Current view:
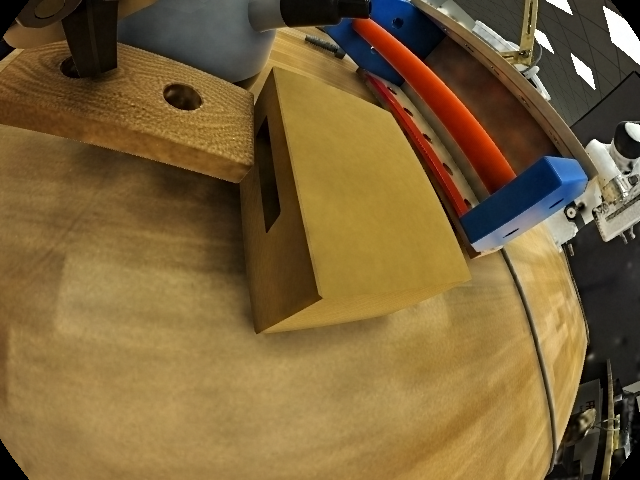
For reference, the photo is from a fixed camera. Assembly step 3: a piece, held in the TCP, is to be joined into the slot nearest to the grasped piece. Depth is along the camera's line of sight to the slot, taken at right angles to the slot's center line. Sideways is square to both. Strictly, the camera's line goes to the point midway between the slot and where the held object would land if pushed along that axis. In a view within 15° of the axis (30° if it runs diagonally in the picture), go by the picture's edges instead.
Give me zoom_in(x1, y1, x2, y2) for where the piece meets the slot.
zoom_in(0, 0, 350, 350)
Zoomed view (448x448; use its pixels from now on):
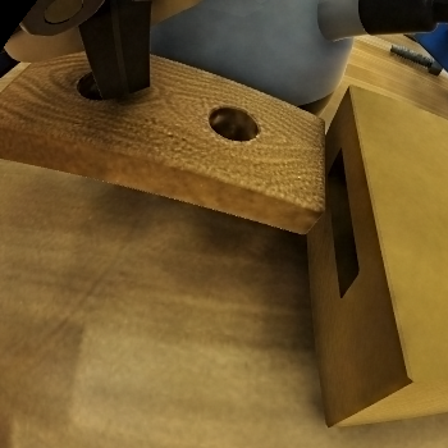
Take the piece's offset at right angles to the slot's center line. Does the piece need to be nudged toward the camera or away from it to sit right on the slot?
Toward it
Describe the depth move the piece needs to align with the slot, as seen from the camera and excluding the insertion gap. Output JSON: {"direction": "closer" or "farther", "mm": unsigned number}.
{"direction": "closer", "mm": 15.7}
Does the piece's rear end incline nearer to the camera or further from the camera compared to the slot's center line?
nearer
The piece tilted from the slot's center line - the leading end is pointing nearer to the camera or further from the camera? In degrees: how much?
further, 7°
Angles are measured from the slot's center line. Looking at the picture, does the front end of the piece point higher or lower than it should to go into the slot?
lower
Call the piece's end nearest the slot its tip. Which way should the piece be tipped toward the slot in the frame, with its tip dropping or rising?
rising
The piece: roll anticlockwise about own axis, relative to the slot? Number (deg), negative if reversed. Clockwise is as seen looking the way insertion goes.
-2
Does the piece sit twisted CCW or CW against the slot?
It sits twisted 2° CW.
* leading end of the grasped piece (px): (316, 170)
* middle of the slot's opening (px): (339, 213)
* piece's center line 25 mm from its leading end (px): (233, 140)
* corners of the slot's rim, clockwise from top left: (341, 145), (359, 272), (340, 300), (327, 175)
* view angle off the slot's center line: 72°
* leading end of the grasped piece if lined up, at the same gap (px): (323, 210)
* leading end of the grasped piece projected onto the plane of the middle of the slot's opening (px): (331, 173)
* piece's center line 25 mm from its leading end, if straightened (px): (227, 156)
